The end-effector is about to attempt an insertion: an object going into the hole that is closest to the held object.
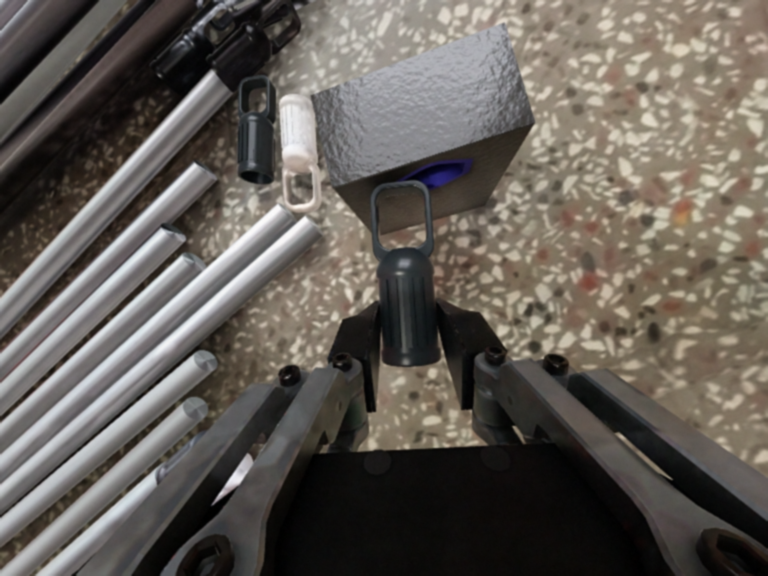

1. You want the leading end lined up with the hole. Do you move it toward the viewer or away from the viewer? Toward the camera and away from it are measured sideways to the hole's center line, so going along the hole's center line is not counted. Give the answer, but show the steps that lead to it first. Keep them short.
Leading end at (399, 185), hole at (431, 177)
Gap along the axis ≈ 2.5 mm
Pushed straight in, it lands at (397, 180)
Its miss has a component of 8.5 px toward the viewer
Scale that way ≈ 0.88 px/mm
Offset = 8.5 / 0.88 = 9.7 mm
So: Away
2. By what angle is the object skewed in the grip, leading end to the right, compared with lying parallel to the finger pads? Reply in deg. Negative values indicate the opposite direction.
-1
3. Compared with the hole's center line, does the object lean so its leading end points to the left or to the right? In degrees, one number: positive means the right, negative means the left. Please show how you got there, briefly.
Leading end at (399, 185)
50 mm back along its center line: (406, 290)
If it were straight, that would be at (425, 287)
The difference has a component of 19.0 px to the left
At about 2.16 px/mm, that's 19.0 / 2.16 = 8.8 mm
Its rear end leans asin(8.8 / 50) = 10° that way, so its leading end points to the right
So: 10
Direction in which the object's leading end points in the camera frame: [-0.07, -1.00, 0.04]
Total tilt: 10°
